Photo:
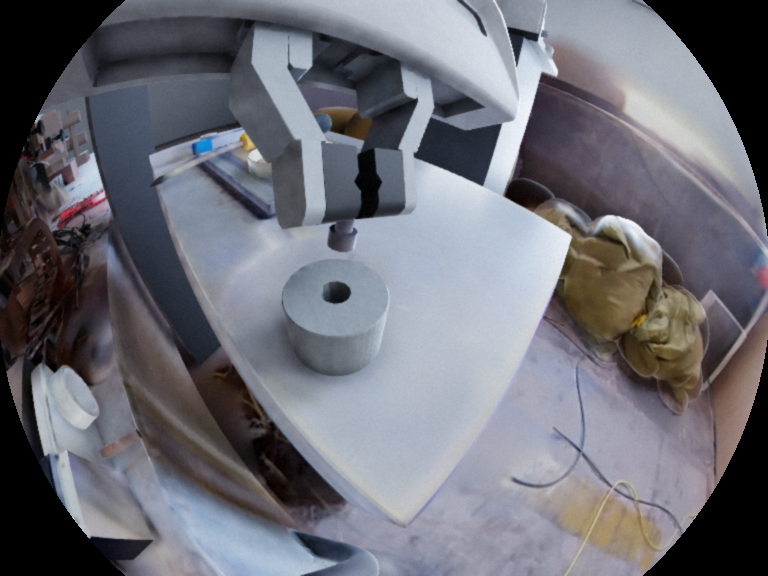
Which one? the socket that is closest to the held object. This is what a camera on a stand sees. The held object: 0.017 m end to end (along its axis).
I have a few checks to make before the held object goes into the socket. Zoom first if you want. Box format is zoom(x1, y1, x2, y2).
zoom(300, 200, 410, 310)
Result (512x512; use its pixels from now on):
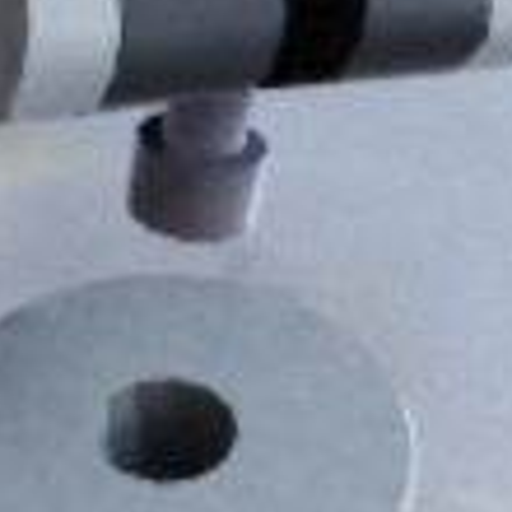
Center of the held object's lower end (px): (189, 209)
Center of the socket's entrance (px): (165, 428)
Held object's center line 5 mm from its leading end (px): (203, 136)
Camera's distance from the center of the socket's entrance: 8.3 cm
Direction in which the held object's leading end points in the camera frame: [-0.24, 0.78, 0.57]
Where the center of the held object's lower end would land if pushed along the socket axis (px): (184, 392)
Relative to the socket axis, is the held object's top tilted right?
Yes
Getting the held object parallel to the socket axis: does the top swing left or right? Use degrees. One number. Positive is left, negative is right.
7
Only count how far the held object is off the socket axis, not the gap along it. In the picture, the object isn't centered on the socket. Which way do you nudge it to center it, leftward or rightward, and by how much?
Leftward, 1.3 mm
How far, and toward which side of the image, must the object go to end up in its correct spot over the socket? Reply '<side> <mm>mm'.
left 1.3mm
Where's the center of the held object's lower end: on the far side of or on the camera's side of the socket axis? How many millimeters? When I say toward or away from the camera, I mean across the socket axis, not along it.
Far side, 3.5 mm
